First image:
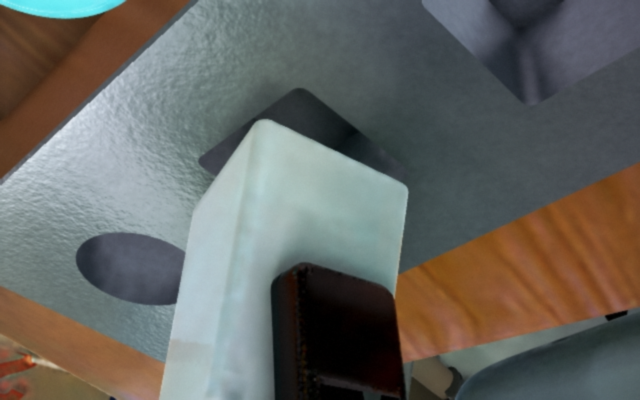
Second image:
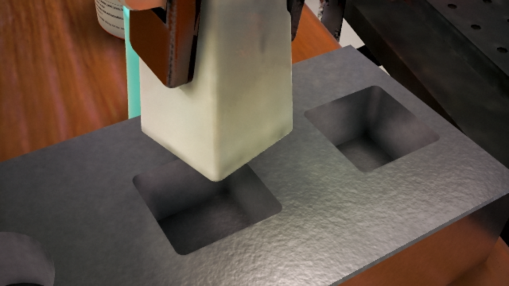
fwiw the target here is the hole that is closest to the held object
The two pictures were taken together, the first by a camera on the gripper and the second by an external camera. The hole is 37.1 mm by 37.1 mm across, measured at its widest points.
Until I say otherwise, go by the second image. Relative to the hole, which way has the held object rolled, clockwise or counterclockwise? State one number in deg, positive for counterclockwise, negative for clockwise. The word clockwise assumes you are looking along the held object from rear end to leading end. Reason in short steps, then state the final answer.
Across its leading end, its midline runs from (175, 157) to (255, 106)
Matched to the hole, that would run from (166, 149) to (264, 113)
So it's rolled about 15° counterclockwise
So: 15
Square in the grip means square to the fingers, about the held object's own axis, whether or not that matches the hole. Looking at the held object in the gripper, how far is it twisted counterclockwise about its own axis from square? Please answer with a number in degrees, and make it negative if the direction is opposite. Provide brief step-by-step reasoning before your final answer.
Across its leading end, its midline runs from (175, 157) to (255, 106)
Square in the fingers, that would run from (170, 153) to (260, 110)
So it's rolled about 8° counterclockwise
So: 8
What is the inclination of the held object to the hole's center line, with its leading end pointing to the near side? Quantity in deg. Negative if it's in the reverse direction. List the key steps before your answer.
Leading end at (217, 130)
30 mm back along its center line: (215, 48)
If it were straight, that would be at (216, 50)
The difference has a component of 2.1 px to the far side
At about 2.01 px/mm, that's 2.1 / 2.01 = 1.0 mm
Its rear end leans asin(1.0 / 30) = 2° that way, so its leading end points to the near side
So: 2
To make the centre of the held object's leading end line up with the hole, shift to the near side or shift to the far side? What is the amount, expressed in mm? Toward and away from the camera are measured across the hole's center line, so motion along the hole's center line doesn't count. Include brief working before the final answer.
The second image: leading end at (217, 130), hole at (206, 193)
The first image: leading end at (297, 198), hole at (302, 167)
Let g be the gap along the axis, d the offset away from the second image's camera, and s the offset to the right in the second image
s ≈ 4.0 mm
In the second image it looks 19.5 mm out along the axis: 0.67 g + 0.74 d - 0.01 s = 19.5
In the first image it looks 6.5 mm out along the axis: 0.74 g - 0.61 d - 0.27 s = 6.5
Solving: g = 18.3 mm, d = 9.8 mm
So: Near side, 9.8 mm
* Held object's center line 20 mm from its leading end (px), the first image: (285, 274)
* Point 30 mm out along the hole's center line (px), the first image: (289, 271)
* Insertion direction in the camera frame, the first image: [0.08, -0.76, 0.64]
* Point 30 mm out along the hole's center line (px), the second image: (203, 123)
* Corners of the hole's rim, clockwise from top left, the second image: (129, 177), (227, 140), (285, 209), (179, 258)
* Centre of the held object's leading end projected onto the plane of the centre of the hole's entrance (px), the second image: (217, 171)
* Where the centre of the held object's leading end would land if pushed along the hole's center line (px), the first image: (305, 136)
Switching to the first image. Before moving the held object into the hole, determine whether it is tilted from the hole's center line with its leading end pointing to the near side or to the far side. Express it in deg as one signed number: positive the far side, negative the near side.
2
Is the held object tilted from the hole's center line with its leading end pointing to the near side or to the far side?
Far side
